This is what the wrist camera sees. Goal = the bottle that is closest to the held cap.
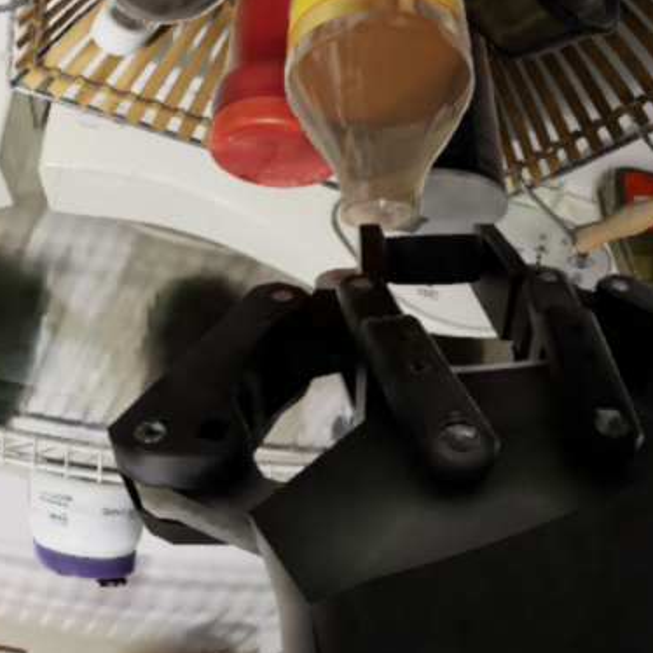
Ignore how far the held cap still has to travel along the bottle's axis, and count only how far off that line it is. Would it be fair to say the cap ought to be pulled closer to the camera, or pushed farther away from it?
pushed
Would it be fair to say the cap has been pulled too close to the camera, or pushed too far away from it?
pulled
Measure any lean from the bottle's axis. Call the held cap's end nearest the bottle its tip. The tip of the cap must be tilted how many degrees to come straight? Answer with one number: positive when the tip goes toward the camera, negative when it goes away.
-20°
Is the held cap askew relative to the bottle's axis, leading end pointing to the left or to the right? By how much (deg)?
Left, 1°
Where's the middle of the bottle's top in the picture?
(381, 216)
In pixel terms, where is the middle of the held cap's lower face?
(431, 236)
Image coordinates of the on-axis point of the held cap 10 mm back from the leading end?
(432, 269)
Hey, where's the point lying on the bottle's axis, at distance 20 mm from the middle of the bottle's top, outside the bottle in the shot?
(380, 277)
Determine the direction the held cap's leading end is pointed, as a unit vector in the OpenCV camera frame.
[-0.02, -1.00, 0.07]
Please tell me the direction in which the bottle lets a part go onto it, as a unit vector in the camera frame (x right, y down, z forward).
[0.04, -0.91, 0.40]
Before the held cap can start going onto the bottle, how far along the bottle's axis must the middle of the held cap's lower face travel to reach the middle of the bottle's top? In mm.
8.3 mm
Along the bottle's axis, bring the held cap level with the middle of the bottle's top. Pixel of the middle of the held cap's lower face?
(431, 211)
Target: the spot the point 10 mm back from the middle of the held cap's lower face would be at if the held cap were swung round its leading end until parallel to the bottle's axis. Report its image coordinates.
(432, 267)
